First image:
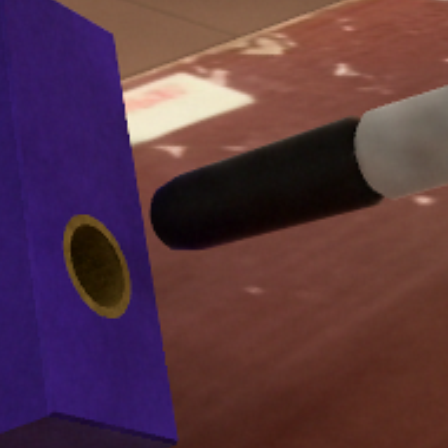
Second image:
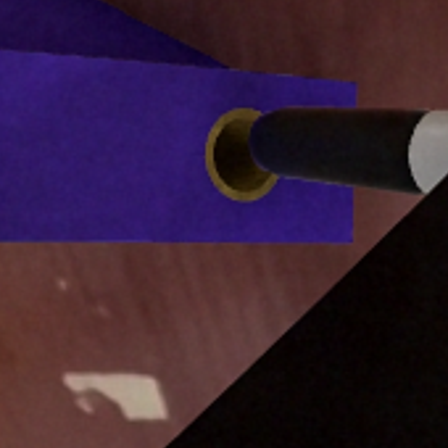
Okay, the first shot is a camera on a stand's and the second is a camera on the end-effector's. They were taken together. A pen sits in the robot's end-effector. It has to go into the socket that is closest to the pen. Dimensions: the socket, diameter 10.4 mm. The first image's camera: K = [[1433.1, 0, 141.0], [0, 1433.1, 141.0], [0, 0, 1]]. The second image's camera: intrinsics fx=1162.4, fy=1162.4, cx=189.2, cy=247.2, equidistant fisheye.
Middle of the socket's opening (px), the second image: (245, 154)
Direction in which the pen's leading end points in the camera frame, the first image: [-0.78, 0.27, 0.56]
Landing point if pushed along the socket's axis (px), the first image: (102, 246)
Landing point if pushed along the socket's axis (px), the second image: (227, 142)

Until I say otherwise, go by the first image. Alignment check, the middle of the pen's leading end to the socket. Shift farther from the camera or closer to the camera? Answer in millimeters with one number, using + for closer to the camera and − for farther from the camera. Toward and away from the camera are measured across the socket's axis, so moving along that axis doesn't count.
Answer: 2.7

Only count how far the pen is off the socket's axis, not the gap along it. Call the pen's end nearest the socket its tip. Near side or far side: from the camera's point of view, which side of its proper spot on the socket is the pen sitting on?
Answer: Far side

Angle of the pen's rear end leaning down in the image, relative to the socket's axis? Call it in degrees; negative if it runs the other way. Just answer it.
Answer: 5

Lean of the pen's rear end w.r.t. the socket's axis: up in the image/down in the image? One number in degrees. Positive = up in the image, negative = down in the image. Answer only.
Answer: -5
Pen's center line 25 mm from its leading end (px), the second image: (409, 150)
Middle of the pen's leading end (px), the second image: (266, 140)
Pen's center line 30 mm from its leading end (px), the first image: (388, 152)

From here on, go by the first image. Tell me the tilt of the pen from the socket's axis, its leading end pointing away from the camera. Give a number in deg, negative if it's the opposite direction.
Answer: 6

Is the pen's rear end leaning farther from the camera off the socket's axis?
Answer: No
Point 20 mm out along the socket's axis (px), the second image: (333, 153)
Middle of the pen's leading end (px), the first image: (164, 220)
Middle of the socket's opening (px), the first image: (97, 265)
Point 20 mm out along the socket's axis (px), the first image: (238, 207)

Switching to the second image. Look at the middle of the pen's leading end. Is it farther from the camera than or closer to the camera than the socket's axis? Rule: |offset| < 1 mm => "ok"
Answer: Closer
